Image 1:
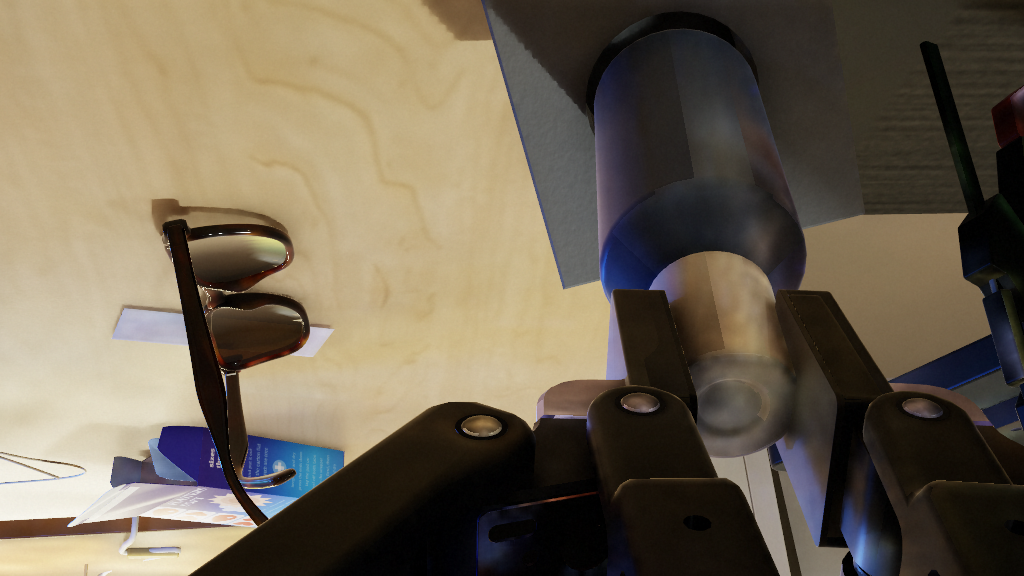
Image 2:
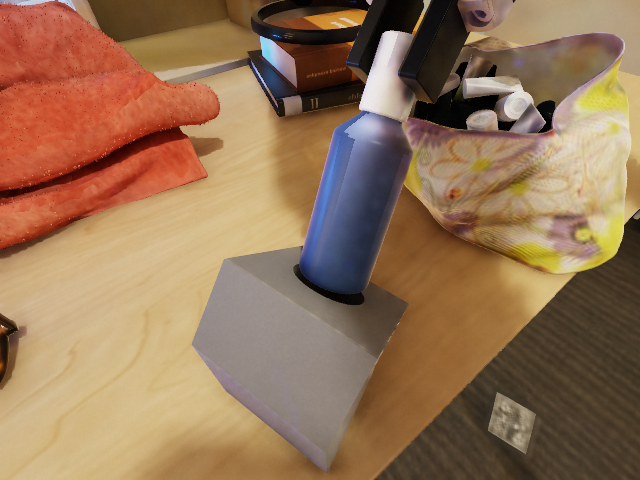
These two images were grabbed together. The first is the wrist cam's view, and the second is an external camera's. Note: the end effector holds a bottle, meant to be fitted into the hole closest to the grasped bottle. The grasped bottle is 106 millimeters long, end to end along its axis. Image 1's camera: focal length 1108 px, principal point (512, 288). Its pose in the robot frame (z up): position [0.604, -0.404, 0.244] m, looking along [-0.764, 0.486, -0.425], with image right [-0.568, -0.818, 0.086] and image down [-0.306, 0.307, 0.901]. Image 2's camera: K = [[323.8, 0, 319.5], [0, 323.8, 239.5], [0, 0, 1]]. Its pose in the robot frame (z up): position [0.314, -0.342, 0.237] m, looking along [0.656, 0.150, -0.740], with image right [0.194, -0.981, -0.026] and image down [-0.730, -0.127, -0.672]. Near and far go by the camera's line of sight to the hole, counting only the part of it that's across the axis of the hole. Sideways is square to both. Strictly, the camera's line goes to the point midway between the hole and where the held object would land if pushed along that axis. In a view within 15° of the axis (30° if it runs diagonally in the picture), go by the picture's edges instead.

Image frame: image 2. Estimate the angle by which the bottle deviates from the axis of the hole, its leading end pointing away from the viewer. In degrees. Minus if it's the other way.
8

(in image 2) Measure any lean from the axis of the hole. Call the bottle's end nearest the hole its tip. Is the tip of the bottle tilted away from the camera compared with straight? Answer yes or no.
yes

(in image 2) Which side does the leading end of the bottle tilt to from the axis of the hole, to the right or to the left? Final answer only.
right

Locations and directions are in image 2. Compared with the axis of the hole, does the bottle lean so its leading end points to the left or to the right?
right

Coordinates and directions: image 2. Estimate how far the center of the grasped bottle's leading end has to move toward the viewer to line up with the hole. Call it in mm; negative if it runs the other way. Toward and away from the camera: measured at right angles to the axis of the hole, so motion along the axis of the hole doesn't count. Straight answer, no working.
0.3

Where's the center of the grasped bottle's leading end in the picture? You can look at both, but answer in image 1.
(674, 100)

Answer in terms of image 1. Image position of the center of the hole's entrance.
(672, 97)

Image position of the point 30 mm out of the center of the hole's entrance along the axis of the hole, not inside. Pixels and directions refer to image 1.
(691, 134)

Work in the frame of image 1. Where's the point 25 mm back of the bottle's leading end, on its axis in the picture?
(685, 152)

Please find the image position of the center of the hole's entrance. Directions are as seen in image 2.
(329, 282)

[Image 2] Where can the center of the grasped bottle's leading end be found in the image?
(332, 276)

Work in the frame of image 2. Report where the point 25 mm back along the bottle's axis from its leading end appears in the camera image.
(347, 230)

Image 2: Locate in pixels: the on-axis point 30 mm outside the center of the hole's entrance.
(354, 229)

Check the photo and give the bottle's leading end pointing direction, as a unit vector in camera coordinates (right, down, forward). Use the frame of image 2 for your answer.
[-0.27, 0.90, 0.35]

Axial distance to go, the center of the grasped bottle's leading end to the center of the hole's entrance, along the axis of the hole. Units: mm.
3.8 mm

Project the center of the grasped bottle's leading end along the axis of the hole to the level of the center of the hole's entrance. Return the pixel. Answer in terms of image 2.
(329, 282)

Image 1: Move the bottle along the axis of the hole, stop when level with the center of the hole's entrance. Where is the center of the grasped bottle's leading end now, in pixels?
(672, 95)
